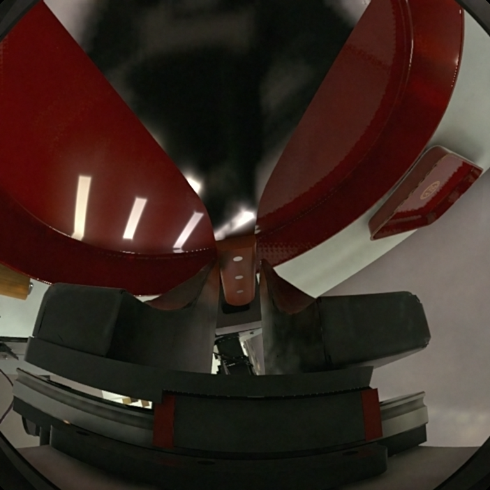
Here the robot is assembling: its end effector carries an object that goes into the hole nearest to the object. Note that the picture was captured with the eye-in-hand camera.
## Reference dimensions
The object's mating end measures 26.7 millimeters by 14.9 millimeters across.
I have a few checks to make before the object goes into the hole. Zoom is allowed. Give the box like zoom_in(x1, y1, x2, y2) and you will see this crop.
zoom_in(190, 240, 290, 340)
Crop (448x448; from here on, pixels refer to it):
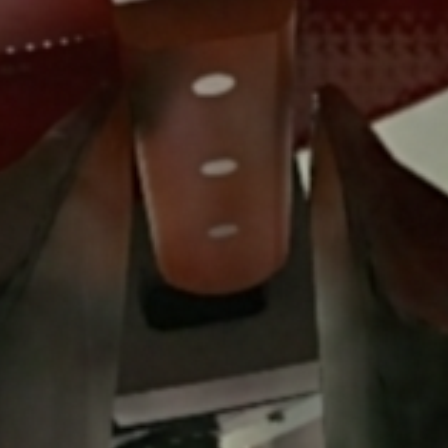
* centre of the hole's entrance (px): [202, 287]
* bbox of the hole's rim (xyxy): [135, 243, 270, 331]
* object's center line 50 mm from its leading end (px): [216, 176]
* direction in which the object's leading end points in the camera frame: [0.00, 0.49, 0.87]
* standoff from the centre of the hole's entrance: 8.8 mm
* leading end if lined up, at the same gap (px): [201, 276]
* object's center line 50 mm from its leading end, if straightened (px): [218, 177]
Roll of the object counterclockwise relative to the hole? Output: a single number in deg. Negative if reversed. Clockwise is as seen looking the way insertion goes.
-2
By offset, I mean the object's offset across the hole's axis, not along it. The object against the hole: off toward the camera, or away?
away
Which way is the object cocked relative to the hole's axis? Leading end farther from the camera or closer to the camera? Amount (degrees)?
0°
